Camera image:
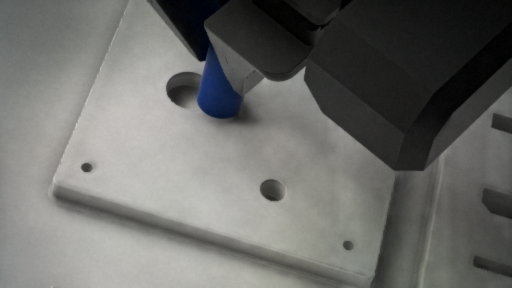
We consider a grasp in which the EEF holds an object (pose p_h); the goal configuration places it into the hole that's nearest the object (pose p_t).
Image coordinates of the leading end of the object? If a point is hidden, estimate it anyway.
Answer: (219, 102)
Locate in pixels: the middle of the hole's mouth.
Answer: (190, 90)
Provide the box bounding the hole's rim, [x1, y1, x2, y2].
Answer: [166, 71, 214, 109]
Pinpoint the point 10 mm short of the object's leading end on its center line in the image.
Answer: (224, 83)
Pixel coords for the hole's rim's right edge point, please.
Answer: (214, 95)
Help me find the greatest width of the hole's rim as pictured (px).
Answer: 49
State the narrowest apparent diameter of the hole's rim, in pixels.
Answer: 37
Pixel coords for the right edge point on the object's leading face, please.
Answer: (241, 107)
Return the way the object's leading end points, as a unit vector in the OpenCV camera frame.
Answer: [-0.19, 0.62, 0.76]
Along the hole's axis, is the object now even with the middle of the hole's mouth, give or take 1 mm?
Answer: Yes
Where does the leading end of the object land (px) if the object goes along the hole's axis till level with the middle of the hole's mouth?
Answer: (219, 102)
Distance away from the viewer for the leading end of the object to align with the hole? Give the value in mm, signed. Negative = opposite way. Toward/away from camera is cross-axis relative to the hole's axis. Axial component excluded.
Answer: +2.8
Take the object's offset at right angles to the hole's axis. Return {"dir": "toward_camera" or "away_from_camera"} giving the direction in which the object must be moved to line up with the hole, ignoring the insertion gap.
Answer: {"dir": "away_from_camera"}
